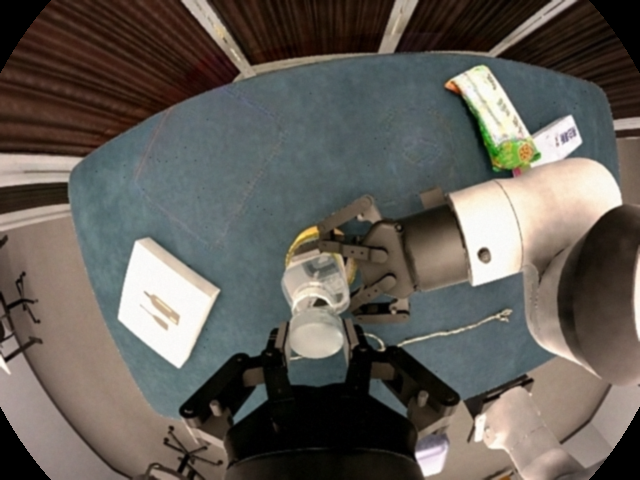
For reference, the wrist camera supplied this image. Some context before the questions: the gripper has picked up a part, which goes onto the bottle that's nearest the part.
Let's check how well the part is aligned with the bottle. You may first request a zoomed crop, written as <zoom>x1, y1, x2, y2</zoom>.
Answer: <zoom>280, 260, 380, 360</zoom>
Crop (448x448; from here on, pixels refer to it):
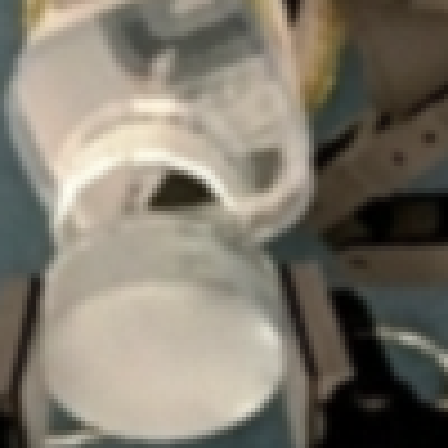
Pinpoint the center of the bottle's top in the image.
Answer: (148, 239)
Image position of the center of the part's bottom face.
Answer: (161, 294)
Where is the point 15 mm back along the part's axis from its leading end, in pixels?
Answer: (164, 358)
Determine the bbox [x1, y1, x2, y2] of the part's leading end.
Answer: [45, 208, 277, 368]
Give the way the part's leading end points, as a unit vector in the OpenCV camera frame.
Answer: [-0.05, -0.44, 0.90]
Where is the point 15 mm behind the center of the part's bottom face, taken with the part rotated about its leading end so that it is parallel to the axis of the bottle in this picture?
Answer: (156, 341)
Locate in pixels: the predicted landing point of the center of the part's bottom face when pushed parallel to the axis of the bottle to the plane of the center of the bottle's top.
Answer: (164, 267)
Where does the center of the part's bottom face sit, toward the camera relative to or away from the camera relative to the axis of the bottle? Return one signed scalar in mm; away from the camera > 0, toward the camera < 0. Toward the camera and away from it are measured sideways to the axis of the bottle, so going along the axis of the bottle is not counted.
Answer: 5.4
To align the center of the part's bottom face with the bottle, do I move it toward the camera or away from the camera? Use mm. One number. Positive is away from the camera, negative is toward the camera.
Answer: -5.4
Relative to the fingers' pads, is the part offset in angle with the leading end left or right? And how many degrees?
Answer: Left, 0.3°
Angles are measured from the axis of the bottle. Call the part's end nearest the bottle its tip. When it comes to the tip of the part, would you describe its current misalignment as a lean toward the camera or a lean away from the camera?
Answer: Toward
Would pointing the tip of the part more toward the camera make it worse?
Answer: Yes
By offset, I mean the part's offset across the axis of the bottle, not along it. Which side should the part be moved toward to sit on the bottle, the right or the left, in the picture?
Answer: left
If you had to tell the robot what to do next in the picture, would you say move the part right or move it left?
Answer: I'd say move it left.
